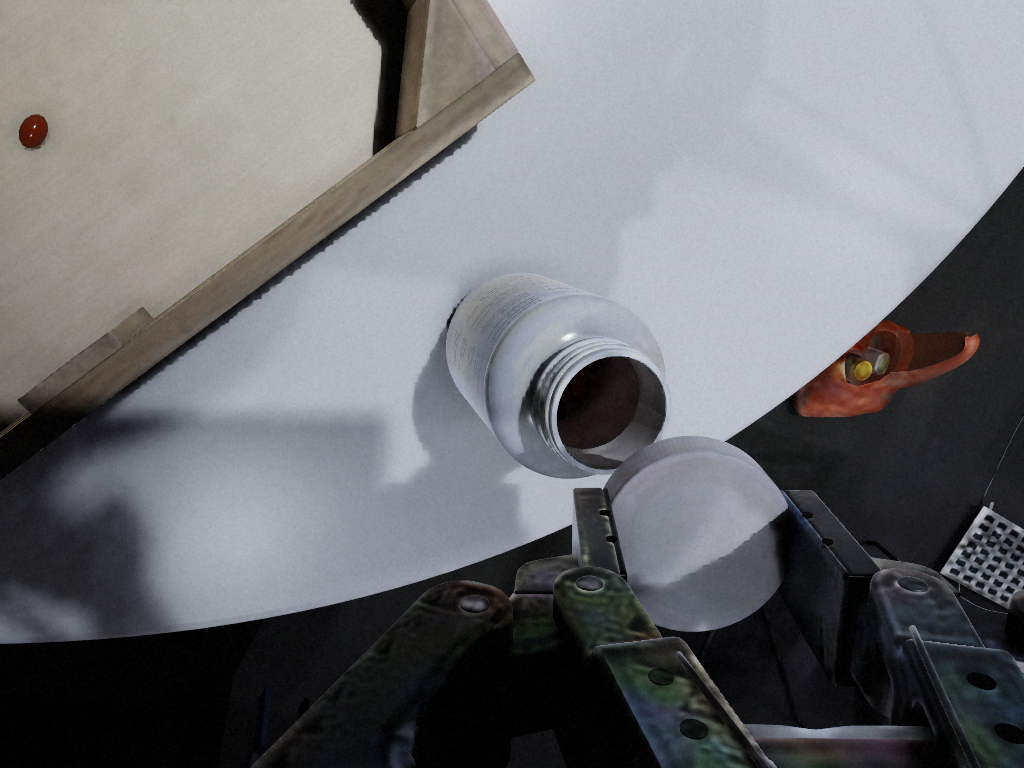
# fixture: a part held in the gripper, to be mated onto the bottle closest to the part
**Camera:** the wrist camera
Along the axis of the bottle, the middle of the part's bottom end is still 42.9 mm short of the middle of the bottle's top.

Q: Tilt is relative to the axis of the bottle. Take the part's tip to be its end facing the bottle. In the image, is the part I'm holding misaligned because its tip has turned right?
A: Yes
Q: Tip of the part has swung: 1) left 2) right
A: 2
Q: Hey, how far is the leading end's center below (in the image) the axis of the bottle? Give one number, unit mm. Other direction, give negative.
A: +12.5
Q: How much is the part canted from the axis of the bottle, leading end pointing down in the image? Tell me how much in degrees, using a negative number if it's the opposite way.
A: +2.1
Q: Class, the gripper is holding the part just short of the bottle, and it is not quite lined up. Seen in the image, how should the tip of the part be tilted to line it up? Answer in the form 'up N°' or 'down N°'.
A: up 2.1°
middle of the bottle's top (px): (612, 413)
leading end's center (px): (686, 524)
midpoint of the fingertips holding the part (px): (687, 530)
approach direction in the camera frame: [-0.27, -0.24, 0.93]
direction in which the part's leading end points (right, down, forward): [0.01, -0.21, 0.98]
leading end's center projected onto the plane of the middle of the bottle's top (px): (610, 458)
